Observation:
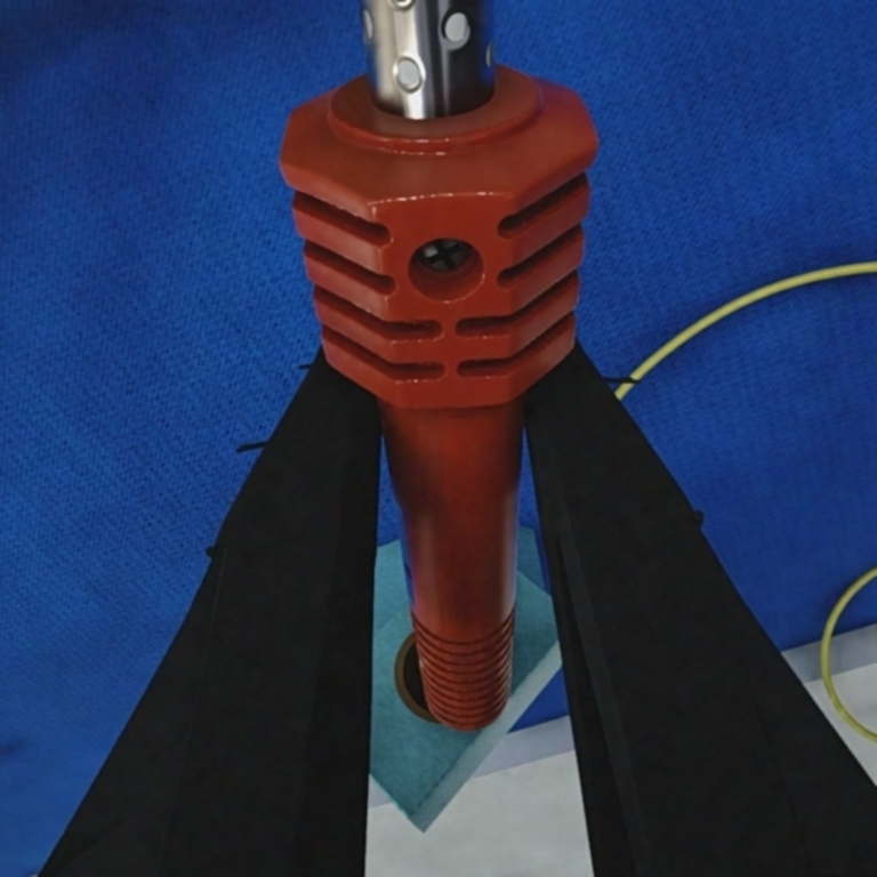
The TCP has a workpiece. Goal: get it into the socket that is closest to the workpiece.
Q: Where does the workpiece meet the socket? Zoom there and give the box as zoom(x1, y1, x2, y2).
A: zoom(210, 437, 650, 877)
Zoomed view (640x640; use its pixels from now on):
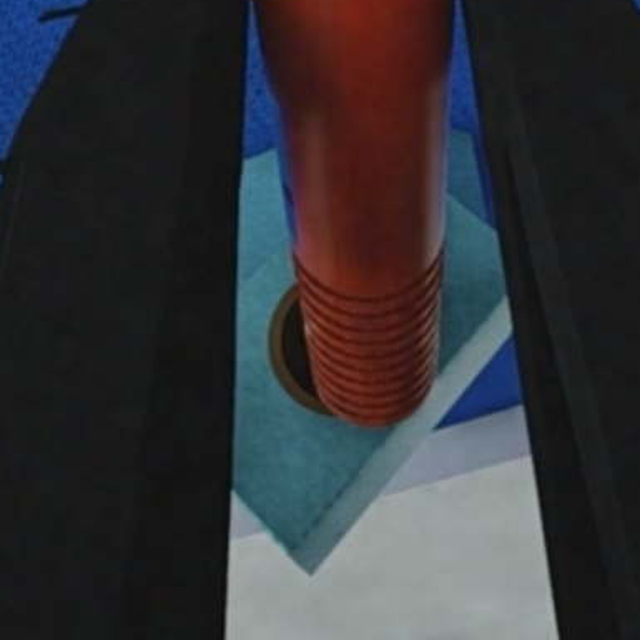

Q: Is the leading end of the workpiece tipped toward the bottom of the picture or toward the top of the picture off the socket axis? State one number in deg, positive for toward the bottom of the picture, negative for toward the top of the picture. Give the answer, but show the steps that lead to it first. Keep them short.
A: Leading end at [374, 366]
50 mm back along its center line: [362, 151]
If it were straight, that would be at [364, 240]
The difference has a component of 92.4 px toward the top of the picture
At about 9.74 px/mm, that's 92.4 / 9.74 = 9.5 mm
Its rear end leans asin(9.5 / 50) = 11° that way, so its leading end points toward the bottom of the picture
Final answer: +11

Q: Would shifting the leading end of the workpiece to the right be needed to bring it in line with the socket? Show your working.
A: Leading end at [374, 366], socket at [341, 338]
Gap along the axis ≈ 8.3 mm
Pushed straight in, it lands at [375, 380]
Its miss has a component of 33.0 px to the right
Scale that way ≈ 6.95 px/mm
Offset = 33.0 / 6.95 = 4.7 mm
Final answer: No

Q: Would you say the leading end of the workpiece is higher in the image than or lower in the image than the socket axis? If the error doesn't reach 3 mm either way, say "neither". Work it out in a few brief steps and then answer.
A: Leading end at [374, 366], socket at [341, 338]
Gap along the axis ≈ 8.3 mm
Pushed straight in, it lands at [375, 380]
Its miss has a component of 42.7 px toward the bottom of the picture
Scale that way ≈ 7.17 px/mm
Offset = 42.7 / 7.17 = 6.0 mm
Final answer: Lower

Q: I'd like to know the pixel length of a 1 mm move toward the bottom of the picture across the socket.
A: 7.0

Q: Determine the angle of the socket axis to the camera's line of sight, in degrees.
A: 15 deg

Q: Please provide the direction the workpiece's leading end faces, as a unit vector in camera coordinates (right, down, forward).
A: [0.05, 0.69, 0.72]

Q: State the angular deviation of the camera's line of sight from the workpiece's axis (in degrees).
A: 24 deg

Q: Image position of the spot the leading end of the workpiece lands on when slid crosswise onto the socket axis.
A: [338, 322]
